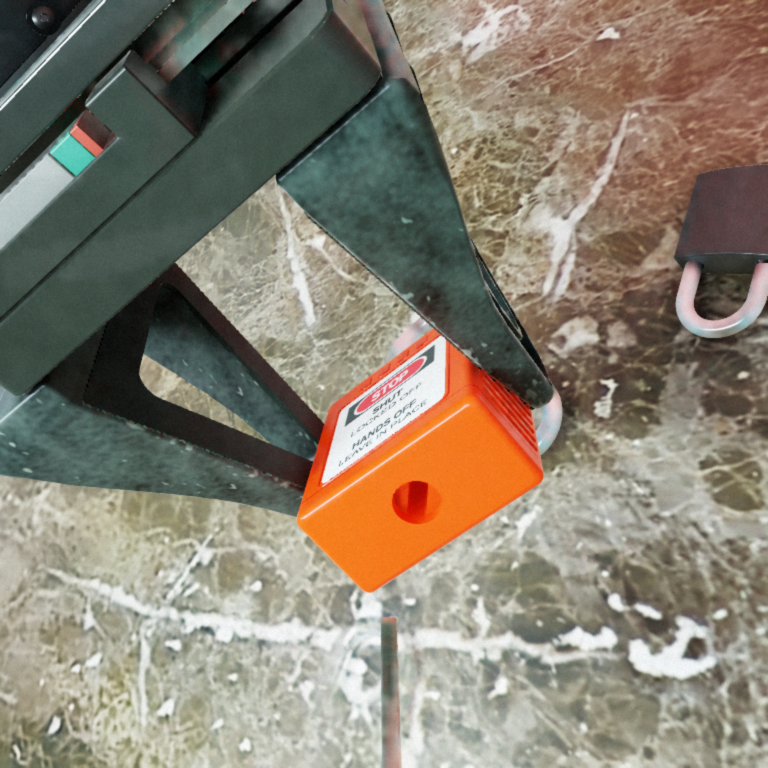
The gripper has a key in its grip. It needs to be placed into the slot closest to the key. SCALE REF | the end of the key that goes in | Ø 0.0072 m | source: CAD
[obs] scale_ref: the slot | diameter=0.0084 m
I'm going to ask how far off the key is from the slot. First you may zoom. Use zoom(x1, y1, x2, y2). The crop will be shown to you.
zoom(190, 368, 590, 768)
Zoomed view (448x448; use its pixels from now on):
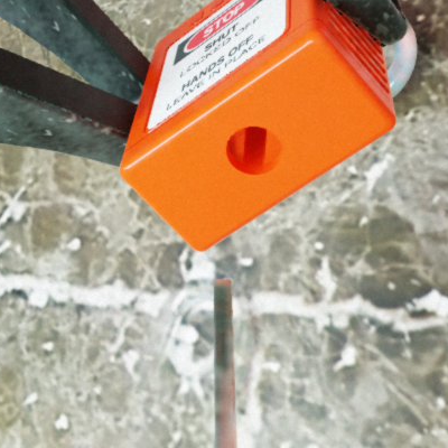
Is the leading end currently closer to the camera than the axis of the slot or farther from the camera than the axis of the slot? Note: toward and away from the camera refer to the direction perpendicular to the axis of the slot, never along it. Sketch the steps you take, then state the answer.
Leading end at (222, 287), slot at (254, 150)
Gap along the axis ≈ 28.3 mm
Pushed straight in, it lands at (234, 163)
Its miss has a component of 14.1 px farther from the camera
Scale that way ≈ 5.73 px/mm
Offset = 14.1 / 5.73 = 2.5 mm
Final answer: Farther
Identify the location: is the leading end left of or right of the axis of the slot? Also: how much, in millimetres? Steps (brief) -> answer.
Leading end at (222, 287), slot at (254, 150)
Gap along the axis ≈ 28.3 mm
Pushed straight in, it lands at (234, 163)
Its miss has a component of 18.5 px left
Scale that way ≈ 6.71 px/mm
Offset = 18.5 / 6.71 = 2.8 mm
Final answer: Left, 2.8 mm
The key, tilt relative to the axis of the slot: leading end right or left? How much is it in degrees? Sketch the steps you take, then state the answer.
Leading end at (222, 287)
20 mm back along its center line: (225, 415)
If it were straight, that would be at (210, 412)
The difference has a component of 14.8 px right
At about 9.53 px/mm, that's 14.8 / 9.53 = 1.6 mm
Its back end leans asin(1.6 / 20) = 5° that way, so its leading end points left
Final answer: Left, 5 deg
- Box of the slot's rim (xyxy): [226, 126, 282, 174]
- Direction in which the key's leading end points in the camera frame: [-0.01, -0.43, 0.90]
